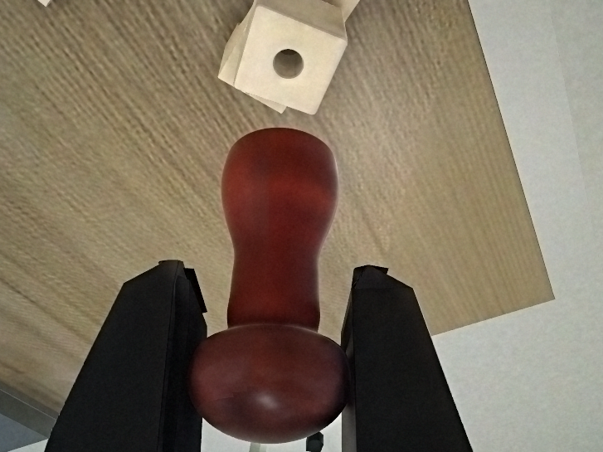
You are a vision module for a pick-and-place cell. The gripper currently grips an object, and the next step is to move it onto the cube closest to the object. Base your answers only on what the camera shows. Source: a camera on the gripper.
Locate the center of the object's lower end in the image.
(281, 163)
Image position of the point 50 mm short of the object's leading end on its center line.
(269, 396)
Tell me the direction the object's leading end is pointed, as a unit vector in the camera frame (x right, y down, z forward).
[0.01, -0.86, 0.51]
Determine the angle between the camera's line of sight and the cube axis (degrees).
25°
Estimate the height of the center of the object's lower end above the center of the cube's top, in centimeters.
6.6 cm
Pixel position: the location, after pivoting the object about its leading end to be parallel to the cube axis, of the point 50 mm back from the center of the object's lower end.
(274, 361)
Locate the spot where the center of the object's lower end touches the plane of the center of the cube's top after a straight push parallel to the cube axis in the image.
(286, 41)
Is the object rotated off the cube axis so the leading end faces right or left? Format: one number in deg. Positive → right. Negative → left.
+1
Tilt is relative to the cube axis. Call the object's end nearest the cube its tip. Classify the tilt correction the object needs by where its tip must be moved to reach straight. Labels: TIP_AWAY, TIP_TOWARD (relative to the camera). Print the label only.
TIP_AWAY
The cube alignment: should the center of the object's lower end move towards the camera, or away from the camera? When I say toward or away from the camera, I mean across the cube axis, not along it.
Away
